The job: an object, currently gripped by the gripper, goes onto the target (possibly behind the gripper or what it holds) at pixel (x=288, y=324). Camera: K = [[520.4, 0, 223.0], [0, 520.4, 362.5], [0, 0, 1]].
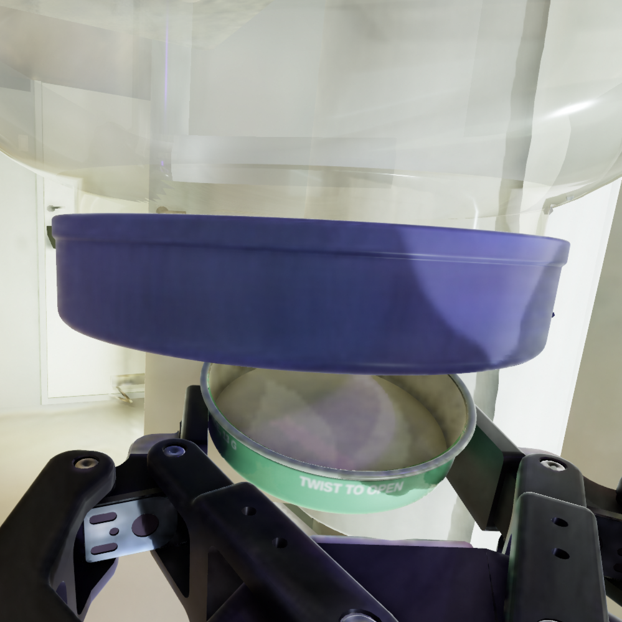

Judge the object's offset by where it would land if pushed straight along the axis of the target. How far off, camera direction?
8.8 mm too far from the camera.

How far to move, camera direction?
8.8 mm toward the camera.

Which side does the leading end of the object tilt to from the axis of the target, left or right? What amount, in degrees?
3 degrees right

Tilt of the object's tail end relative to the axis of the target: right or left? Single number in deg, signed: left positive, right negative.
+3

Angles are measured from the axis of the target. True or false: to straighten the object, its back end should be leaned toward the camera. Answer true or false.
true

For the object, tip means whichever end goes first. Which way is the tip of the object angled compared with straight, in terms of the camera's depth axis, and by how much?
Toward the camera, 20°
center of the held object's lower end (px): x=334, y=379
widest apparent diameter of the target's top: 472 px
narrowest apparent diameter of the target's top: 71 px
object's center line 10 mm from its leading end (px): x=328, y=407
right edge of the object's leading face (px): x=474, y=398
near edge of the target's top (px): x=266, y=372
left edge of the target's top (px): x=84, y=308
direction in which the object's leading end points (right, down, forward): [0.04, -0.84, -0.54]
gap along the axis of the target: 15.6 mm
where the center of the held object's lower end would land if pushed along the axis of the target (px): x=339, y=323
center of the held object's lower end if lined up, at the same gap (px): x=283, y=382
